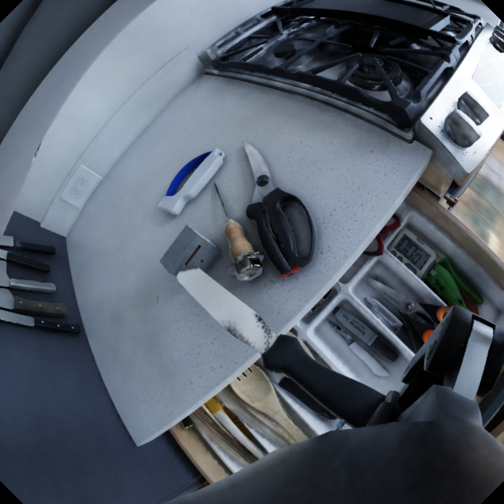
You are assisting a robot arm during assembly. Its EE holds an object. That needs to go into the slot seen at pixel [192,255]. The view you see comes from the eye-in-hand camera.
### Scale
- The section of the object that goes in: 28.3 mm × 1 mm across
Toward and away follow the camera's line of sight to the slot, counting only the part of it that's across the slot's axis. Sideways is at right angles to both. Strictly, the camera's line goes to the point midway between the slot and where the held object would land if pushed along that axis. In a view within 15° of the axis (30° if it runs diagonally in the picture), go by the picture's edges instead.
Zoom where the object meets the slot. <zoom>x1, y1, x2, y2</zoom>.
<zoom>130, 230, 270, 370</zoom>
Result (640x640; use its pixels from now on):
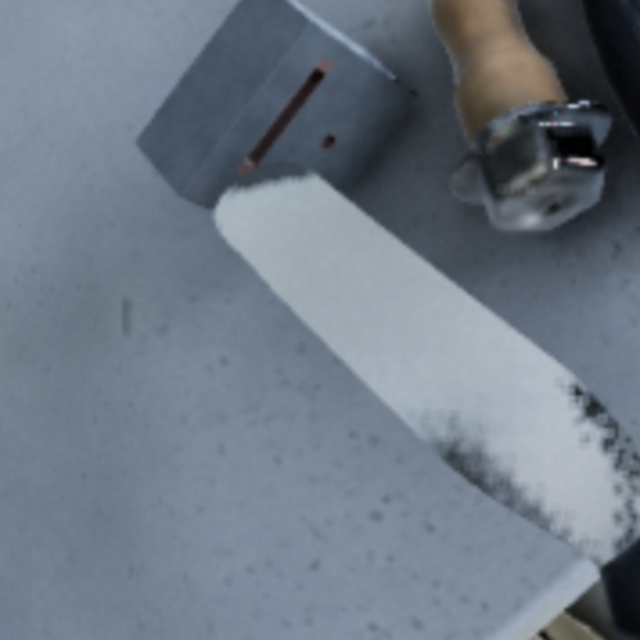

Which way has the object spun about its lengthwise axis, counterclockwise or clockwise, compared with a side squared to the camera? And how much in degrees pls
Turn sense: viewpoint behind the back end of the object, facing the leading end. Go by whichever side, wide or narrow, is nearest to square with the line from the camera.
clockwise, 13.6°

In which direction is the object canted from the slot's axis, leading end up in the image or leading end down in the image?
down

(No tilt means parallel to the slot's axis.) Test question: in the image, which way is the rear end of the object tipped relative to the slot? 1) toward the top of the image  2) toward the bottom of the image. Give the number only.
1

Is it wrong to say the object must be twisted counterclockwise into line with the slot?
No

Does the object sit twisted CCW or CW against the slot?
It sits twisted 25.5° CW.

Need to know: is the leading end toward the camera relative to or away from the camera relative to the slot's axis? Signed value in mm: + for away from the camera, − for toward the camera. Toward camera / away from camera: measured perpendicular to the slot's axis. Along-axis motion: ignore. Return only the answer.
-3.9

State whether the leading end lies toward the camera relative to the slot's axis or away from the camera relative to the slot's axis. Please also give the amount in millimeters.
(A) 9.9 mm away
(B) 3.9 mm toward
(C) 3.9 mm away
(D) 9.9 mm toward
B

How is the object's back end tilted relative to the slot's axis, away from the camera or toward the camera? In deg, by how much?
toward, 13.2°

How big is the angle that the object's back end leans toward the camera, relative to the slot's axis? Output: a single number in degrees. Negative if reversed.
13.2
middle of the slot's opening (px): (285, 118)
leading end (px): (241, 179)
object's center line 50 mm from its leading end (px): (341, 270)
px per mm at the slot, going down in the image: 3.7
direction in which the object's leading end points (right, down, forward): [-0.67, -0.36, 0.65]
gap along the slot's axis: 7.6 mm
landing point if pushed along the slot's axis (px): (226, 163)
